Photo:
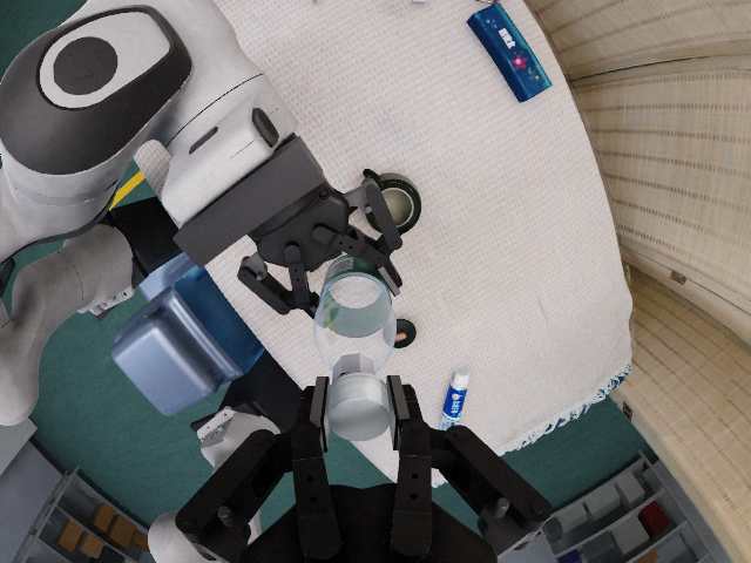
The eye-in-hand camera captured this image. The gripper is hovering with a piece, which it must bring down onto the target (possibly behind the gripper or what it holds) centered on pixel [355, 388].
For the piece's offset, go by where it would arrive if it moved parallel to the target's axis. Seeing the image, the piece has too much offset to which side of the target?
The right
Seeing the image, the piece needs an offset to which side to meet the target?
The left
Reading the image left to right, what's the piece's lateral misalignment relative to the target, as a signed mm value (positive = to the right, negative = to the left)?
+1.9 mm
